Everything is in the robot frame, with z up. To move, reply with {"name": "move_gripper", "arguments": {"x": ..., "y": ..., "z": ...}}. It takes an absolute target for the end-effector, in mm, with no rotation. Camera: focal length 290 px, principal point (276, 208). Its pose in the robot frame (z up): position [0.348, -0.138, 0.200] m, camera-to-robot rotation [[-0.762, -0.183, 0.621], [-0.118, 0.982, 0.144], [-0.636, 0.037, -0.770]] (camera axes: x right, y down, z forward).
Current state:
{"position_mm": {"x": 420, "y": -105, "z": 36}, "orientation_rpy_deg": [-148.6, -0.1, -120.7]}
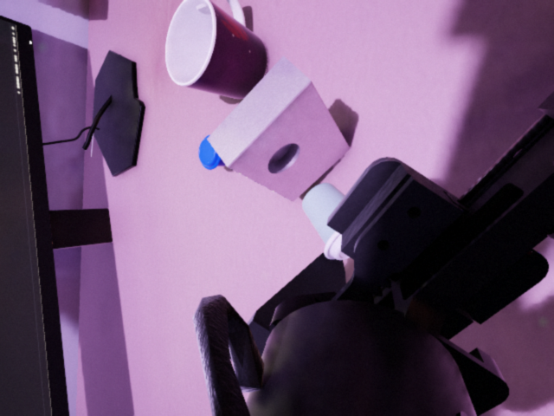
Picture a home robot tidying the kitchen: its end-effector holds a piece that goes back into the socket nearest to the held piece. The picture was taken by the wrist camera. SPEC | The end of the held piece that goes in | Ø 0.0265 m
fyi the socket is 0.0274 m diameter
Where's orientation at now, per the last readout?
[-148.6, -0.1, -120.7]
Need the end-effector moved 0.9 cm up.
{"name": "move_gripper", "arguments": {"x": 420, "y": -105, "z": 45}}
